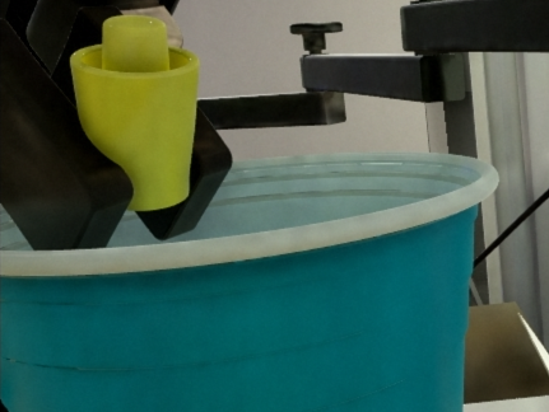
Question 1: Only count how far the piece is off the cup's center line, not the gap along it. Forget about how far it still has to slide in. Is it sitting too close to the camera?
Yes
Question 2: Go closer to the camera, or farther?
Farther.
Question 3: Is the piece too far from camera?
No
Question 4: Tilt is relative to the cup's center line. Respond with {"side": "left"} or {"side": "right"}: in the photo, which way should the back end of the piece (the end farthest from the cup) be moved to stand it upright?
{"side": "left"}
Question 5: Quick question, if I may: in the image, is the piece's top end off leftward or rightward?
It is off 6° rightward.
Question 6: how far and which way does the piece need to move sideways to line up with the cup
13.8 mm right
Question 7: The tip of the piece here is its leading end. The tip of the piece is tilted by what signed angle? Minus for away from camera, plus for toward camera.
-15°
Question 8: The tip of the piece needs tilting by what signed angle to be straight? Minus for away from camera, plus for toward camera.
+15°
